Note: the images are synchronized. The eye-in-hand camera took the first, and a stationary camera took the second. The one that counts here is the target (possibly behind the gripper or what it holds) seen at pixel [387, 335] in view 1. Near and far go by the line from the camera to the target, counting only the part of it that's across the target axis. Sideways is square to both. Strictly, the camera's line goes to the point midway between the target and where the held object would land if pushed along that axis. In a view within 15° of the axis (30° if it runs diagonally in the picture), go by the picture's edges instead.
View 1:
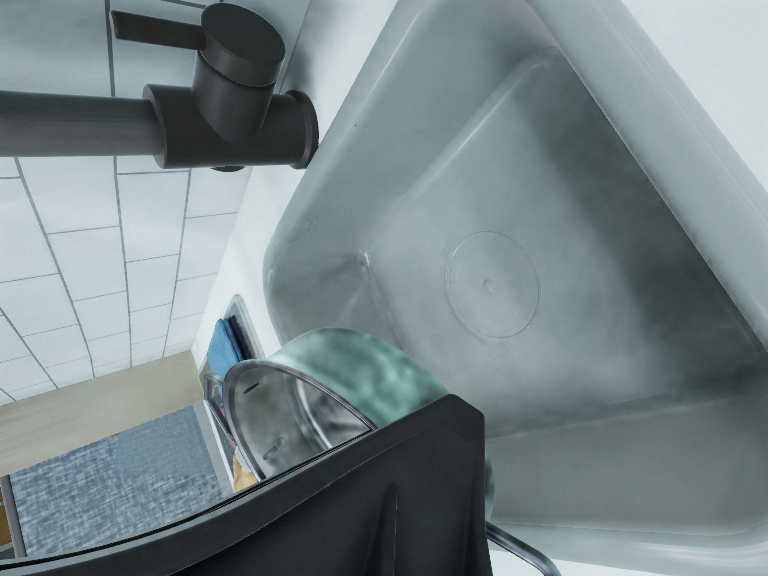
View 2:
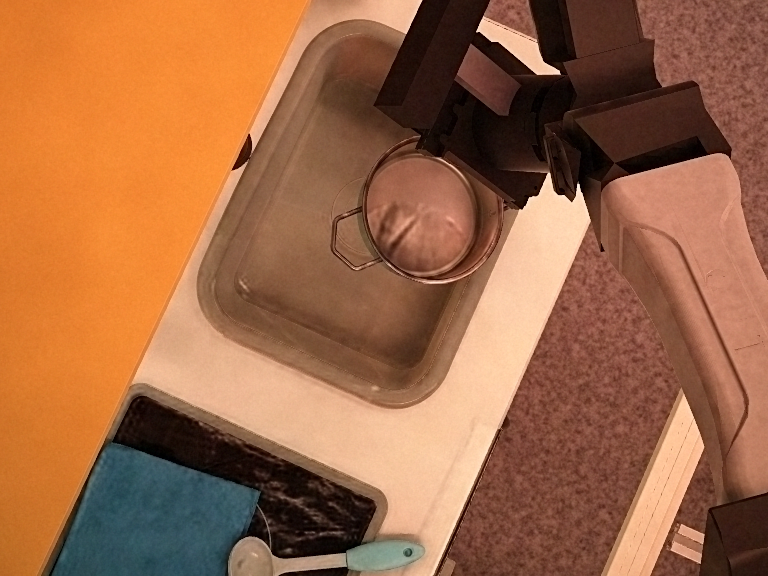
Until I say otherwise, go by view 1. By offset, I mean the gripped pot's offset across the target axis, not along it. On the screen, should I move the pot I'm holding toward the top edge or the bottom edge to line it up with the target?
top
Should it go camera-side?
No.
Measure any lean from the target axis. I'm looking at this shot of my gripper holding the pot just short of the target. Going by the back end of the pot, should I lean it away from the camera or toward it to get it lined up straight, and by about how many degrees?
Away from the camera, 6°
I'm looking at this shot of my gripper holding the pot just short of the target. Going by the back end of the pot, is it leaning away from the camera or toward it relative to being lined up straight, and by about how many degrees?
Toward the camera, 6°
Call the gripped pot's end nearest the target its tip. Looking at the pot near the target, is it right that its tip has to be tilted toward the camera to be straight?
Yes
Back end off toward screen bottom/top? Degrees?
Toward screen bottom, 16°
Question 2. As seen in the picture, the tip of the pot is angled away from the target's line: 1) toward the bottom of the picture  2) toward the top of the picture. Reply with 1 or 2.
2
